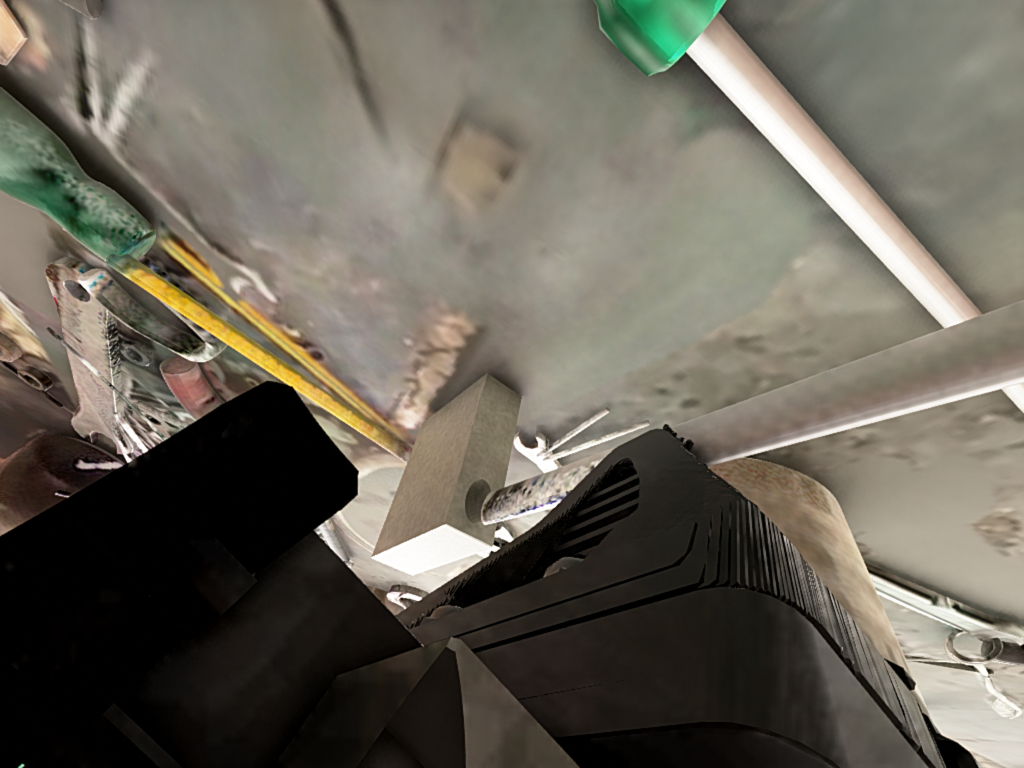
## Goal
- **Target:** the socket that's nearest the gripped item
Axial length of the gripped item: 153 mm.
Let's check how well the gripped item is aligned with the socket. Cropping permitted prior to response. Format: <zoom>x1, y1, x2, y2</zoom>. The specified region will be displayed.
<zoom>430, 450, 580, 600</zoom>
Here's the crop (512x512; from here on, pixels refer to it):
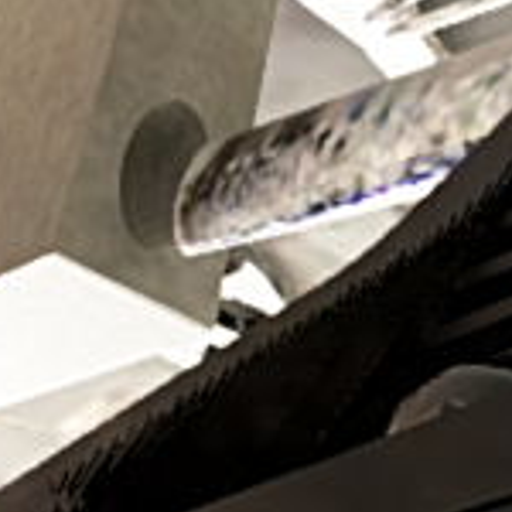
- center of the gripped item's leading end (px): x=199, y=199
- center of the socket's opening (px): x=166, y=173
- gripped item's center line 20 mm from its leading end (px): x=308, y=165
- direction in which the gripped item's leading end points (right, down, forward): [-0.58, 0.38, 0.72]
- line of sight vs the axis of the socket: 39 degrees
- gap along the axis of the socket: 1.4 mm
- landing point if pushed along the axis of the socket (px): x=192, y=202
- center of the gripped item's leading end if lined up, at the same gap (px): x=173, y=169

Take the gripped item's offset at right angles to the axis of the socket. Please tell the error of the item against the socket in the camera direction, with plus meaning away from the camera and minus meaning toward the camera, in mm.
+1.9 mm

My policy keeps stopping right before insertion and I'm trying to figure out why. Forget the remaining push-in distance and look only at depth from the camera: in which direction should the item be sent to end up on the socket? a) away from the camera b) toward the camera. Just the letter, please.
b

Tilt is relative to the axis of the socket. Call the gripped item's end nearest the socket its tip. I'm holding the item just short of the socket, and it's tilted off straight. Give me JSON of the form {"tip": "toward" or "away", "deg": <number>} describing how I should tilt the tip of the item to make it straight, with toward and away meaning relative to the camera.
{"tip": "toward", "deg": 6}

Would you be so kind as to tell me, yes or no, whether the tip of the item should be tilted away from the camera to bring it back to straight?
No

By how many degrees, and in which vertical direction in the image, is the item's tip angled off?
3° up

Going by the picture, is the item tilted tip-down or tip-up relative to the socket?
tip-up
